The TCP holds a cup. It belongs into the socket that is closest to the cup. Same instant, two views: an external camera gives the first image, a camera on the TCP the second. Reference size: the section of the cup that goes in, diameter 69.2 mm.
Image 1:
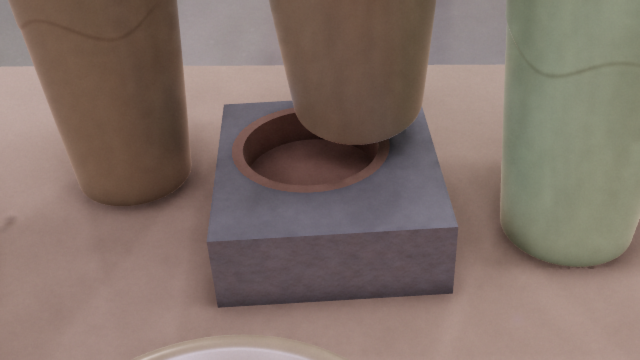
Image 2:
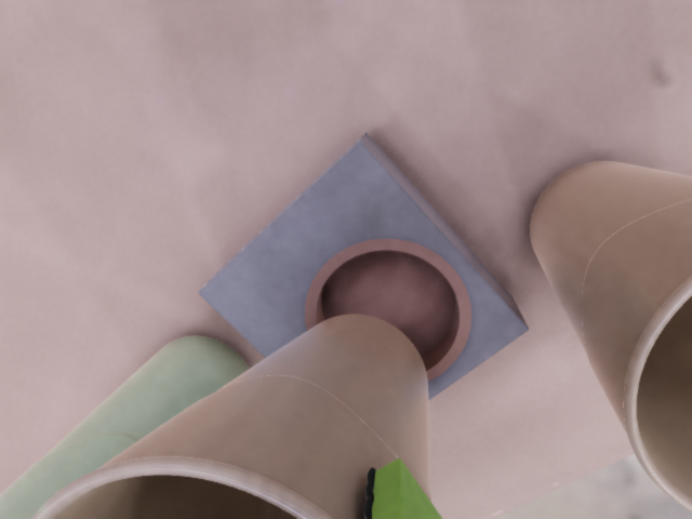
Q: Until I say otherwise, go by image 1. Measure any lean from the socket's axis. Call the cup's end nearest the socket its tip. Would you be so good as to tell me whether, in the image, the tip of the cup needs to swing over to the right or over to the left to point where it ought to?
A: It needs to swing 1.8° over to the left.
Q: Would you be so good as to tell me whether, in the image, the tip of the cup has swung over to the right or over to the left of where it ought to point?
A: It has swung 1.8° over to the right.
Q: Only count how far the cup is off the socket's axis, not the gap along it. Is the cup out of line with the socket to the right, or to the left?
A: right
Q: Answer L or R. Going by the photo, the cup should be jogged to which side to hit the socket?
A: L
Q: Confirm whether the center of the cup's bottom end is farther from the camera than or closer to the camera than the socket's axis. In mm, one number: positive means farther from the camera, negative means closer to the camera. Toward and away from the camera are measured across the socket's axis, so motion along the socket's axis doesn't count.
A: 10.0
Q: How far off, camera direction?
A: 10.0 mm too far from the camera.
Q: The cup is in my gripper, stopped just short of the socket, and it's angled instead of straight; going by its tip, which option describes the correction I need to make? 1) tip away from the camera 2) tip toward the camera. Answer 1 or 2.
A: 2
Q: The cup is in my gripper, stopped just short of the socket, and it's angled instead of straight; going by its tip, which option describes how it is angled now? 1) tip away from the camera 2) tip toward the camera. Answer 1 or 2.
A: 1
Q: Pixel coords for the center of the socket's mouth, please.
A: [310, 145]
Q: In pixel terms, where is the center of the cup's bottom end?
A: [357, 100]
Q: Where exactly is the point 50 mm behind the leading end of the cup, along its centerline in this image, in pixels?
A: [354, 21]
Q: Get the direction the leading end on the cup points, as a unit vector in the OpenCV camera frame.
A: [0.07, 0.67, 0.74]
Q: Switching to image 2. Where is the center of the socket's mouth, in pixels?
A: [386, 318]
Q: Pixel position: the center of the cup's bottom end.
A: [357, 381]
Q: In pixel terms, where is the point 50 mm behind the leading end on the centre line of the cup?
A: [333, 427]
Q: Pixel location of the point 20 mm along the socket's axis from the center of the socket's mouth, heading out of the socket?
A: [385, 336]
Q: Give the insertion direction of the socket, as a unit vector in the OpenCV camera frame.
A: [0.10, -0.32, 0.94]
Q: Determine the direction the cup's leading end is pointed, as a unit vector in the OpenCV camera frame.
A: [0.21, -0.14, 0.97]
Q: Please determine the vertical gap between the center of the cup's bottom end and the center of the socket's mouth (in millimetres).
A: 19.9 mm
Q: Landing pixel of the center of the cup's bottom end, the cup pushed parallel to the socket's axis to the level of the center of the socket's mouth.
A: [360, 360]
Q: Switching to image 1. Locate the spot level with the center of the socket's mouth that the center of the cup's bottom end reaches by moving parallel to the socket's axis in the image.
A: [358, 133]
